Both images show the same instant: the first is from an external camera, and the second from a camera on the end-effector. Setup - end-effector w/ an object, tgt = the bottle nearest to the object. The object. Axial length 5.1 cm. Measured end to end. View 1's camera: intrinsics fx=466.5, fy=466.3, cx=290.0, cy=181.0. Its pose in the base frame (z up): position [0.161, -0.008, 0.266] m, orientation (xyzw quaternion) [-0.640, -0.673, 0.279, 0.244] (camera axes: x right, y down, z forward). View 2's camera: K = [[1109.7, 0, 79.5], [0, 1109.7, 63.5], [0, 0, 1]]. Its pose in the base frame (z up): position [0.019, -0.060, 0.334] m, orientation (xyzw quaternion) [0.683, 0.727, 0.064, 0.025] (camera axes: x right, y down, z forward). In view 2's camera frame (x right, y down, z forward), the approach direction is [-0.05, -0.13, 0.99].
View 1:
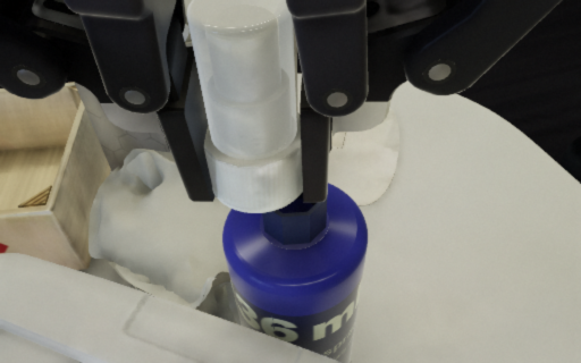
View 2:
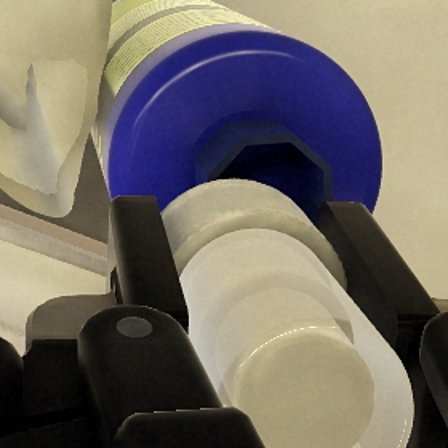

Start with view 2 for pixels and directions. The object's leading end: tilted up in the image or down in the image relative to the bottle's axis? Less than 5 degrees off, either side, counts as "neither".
neither

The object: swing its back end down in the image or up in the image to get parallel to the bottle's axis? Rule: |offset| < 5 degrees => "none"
none

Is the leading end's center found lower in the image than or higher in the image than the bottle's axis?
Lower

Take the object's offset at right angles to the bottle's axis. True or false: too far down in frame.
True
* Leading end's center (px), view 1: (259, 175)
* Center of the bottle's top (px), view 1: (293, 190)
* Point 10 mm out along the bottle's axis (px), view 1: (292, 168)
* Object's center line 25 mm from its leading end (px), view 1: (251, 105)
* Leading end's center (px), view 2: (230, 267)
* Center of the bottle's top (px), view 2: (271, 196)
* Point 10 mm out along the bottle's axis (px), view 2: (285, 212)
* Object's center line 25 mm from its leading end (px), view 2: (265, 328)
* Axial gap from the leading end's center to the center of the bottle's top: 15 mm
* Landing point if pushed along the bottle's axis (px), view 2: (214, 240)
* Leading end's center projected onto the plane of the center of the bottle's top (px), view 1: (263, 208)

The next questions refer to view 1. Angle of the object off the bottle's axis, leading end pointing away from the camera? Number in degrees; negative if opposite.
0

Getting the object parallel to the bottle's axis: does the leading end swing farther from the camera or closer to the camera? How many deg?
0 degrees

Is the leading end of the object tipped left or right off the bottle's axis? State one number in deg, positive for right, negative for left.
0
